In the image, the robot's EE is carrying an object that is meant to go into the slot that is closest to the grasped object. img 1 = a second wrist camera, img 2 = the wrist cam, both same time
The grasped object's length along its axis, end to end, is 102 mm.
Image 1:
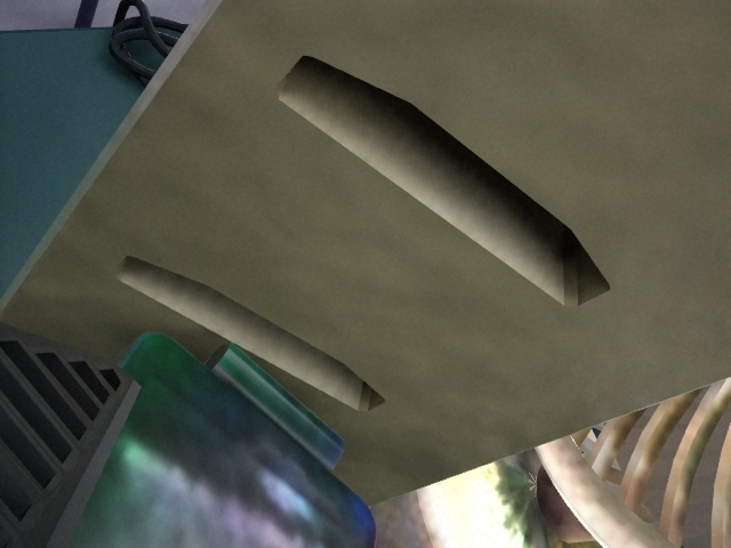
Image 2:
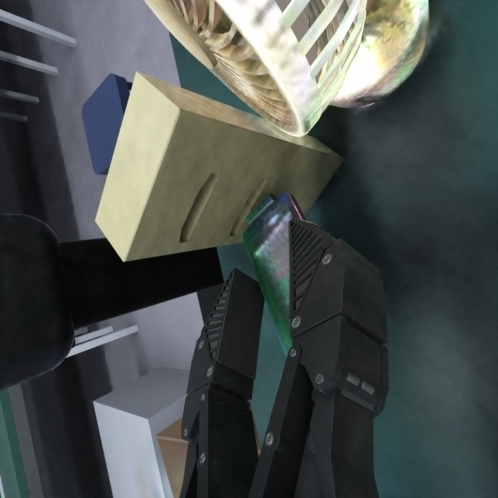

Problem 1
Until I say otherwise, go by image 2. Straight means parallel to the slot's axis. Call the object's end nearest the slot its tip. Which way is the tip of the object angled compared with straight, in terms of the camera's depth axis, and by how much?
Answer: Away from the camera, 12°

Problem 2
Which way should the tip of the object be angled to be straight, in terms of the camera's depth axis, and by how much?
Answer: Toward the camera, 12°

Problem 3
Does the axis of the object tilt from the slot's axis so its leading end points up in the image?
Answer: Yes

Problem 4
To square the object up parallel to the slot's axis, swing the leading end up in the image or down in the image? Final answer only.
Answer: Down

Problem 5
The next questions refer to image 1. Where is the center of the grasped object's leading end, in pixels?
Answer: (277, 396)

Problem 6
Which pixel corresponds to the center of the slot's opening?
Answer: (262, 338)

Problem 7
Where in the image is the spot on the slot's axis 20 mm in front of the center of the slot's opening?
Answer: (228, 446)

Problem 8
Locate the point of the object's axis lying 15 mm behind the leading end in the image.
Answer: (255, 456)

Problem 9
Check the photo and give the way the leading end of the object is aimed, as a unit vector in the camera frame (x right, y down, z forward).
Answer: [0.12, -0.46, 0.88]

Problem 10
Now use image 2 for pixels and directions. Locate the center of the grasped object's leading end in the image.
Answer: (260, 205)

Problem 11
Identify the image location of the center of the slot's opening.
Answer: (246, 209)

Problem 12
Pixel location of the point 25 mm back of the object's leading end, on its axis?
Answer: (271, 232)

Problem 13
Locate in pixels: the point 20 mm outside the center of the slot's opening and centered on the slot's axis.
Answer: (264, 226)

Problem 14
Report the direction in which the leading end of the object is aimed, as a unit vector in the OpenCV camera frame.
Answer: [-0.30, -0.80, 0.52]

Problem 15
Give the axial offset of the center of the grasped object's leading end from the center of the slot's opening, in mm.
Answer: 6 mm

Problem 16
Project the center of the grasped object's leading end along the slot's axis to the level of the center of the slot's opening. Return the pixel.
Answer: (254, 200)

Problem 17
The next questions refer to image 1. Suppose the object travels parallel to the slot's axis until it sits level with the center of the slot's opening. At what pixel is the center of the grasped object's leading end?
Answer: (285, 366)
